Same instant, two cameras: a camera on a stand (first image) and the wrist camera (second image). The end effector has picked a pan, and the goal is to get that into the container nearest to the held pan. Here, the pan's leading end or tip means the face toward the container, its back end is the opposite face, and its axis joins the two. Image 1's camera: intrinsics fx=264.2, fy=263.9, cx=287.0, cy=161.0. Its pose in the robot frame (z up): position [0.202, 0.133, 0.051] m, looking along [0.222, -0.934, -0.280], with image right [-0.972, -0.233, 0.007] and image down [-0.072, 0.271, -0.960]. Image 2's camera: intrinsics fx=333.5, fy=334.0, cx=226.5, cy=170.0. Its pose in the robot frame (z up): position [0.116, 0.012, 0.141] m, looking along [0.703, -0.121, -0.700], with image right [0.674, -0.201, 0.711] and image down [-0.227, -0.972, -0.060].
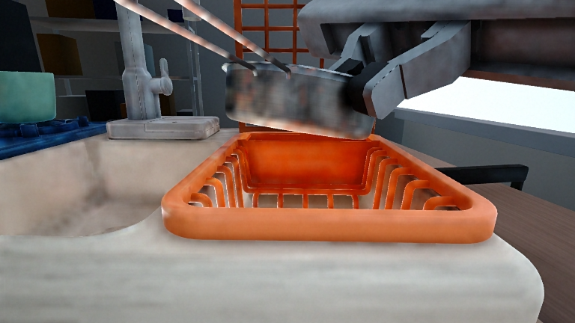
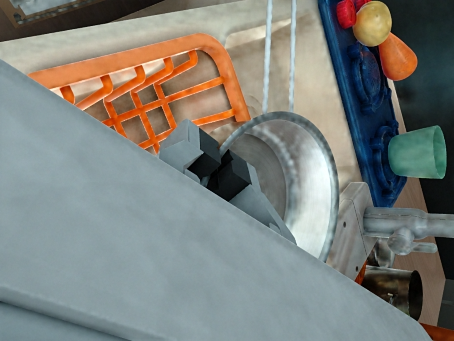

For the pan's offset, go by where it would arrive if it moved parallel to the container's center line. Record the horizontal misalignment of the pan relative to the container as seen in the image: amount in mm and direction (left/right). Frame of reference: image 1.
10 mm left
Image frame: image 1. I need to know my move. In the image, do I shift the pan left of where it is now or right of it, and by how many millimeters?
Right of it, 10 mm
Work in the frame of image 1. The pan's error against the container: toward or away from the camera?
Away
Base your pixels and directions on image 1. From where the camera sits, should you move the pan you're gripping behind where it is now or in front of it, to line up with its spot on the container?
In front
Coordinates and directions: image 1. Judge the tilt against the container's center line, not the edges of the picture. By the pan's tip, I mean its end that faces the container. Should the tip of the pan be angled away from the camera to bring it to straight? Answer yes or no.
yes
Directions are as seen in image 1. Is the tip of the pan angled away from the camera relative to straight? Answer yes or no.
no
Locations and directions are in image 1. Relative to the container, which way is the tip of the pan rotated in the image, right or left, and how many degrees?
Left, 8 degrees
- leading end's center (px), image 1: (296, 129)
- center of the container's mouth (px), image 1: (311, 154)
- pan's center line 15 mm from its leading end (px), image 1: (300, 105)
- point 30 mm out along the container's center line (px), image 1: (313, 104)
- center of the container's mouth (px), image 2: (199, 204)
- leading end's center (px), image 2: (236, 209)
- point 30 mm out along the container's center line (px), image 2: (243, 205)
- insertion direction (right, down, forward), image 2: [-0.71, 0.06, 0.70]
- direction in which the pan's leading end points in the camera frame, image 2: [-0.65, -0.12, 0.75]
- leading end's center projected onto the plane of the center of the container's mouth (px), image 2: (217, 209)
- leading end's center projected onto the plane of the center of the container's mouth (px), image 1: (296, 150)
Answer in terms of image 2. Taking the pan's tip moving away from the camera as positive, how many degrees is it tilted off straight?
3°
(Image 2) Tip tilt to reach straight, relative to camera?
3° toward the camera.
